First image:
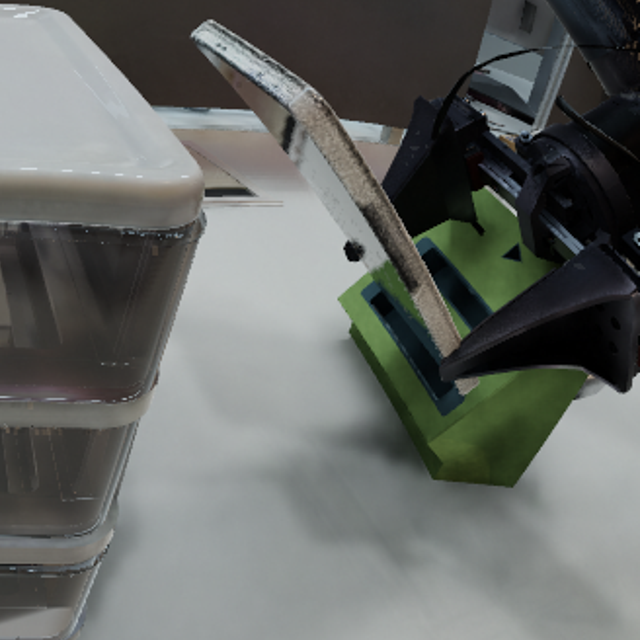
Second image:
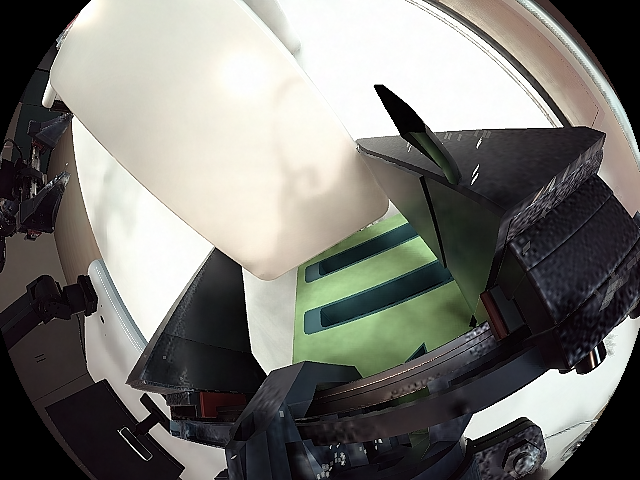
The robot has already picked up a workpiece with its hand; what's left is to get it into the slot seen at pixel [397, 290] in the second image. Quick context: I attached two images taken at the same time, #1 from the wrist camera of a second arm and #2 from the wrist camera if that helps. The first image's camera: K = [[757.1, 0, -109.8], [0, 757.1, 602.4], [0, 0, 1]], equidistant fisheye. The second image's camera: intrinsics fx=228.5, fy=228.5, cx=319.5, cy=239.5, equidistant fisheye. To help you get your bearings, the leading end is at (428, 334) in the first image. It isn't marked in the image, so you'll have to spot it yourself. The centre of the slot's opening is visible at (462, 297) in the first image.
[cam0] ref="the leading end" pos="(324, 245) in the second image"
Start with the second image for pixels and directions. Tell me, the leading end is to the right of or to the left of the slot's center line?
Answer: left

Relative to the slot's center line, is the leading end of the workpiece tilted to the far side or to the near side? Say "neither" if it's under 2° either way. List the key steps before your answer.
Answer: If it were straight, the workpiece would be seen about 57° from end-on
It's seen about 52° from end-on
Its tail end leans 57 - 52 = 5° to the near side, so its leading end points to the far side
So: far side

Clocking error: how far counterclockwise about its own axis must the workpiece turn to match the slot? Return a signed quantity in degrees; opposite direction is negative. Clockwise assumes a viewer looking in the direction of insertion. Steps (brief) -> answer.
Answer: Across its leading end, its midline runs from (271, 276) to (386, 208)
Matched to the slot, that would run from (272, 274) to (387, 209)
So it's rolled about 2° counterclockwise
So: -2

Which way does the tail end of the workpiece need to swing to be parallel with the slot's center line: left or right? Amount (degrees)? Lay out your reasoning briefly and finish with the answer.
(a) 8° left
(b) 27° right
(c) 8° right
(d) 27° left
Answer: Leading end at (324, 245)
50 mm back along its center line: (253, 173)
If it were straight, that would be at (267, 160)
The difference has a component of 16.7 px left
At about 2.46 px/mm, that's 16.7 / 2.46 = 6.8 mm
Its tail end leans asin(6.8 / 50) = 8° that way, so its leading end points right
So: c

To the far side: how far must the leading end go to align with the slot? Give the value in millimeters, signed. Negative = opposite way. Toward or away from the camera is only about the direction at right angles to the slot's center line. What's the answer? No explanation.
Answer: -30.0

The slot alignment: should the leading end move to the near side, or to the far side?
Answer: near side

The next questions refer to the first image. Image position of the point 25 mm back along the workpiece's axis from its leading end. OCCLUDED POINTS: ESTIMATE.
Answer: (411, 302)

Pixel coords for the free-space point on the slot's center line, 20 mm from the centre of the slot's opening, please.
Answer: (444, 272)

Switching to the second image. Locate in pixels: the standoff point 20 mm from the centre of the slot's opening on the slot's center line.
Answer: (384, 262)

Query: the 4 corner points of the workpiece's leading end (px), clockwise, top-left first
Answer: (272, 269), (382, 202), (390, 214), (271, 283)

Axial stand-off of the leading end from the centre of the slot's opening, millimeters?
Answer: 21.8 mm

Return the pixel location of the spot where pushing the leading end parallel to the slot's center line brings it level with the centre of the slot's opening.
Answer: (342, 272)

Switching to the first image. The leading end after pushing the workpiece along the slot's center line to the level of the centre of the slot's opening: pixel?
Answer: (448, 360)

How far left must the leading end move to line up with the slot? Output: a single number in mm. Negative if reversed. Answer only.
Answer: -24.8

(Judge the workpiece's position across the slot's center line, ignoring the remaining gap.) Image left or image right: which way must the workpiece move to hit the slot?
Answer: Image right
